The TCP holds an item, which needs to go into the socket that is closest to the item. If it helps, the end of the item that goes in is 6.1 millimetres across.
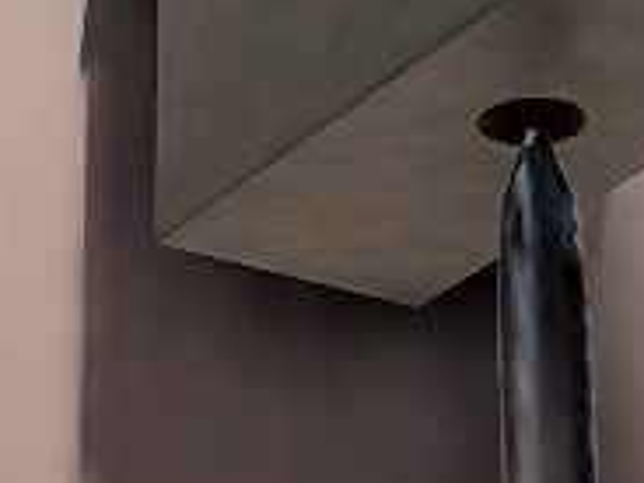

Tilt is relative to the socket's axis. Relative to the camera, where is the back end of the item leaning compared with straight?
Toward the camera
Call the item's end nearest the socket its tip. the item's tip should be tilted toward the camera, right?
yes
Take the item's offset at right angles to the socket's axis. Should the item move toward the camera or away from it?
away
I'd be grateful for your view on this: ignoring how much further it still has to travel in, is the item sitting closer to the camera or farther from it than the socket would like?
closer
